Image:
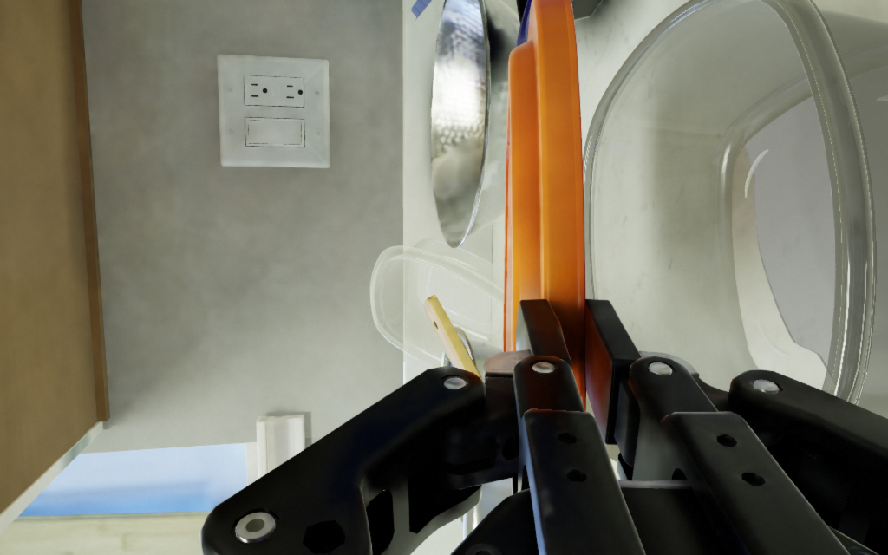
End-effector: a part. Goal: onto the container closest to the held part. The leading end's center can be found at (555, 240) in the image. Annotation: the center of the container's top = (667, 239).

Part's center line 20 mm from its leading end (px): (505, 240)
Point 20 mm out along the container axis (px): (620, 239)
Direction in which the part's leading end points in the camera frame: [1.00, 0.01, -0.08]
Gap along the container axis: 40.6 mm
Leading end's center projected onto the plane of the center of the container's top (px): (646, 240)
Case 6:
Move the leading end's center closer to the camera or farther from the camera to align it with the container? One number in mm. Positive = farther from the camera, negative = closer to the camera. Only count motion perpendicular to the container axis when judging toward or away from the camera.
-15.6
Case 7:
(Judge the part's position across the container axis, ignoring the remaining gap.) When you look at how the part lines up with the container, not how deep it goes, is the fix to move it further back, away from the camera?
No
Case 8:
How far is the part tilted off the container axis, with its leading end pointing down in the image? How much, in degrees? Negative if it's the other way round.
1
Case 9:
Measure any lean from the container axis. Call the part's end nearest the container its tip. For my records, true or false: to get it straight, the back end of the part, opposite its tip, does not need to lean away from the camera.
True
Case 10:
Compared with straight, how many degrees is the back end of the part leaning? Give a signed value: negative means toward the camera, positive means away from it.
+16°
